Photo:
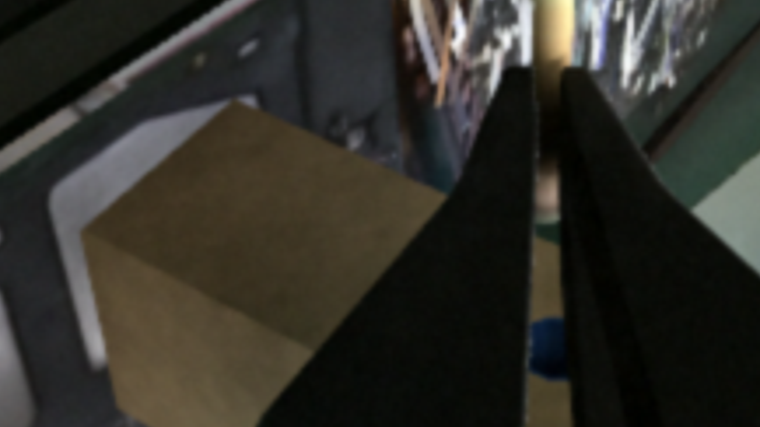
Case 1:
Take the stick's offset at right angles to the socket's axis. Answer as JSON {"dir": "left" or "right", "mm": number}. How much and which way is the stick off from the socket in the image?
{"dir": "left", "mm": 2.5}
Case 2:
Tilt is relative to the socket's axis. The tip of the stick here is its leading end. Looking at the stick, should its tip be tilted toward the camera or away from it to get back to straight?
away
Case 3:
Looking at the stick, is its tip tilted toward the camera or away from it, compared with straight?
toward
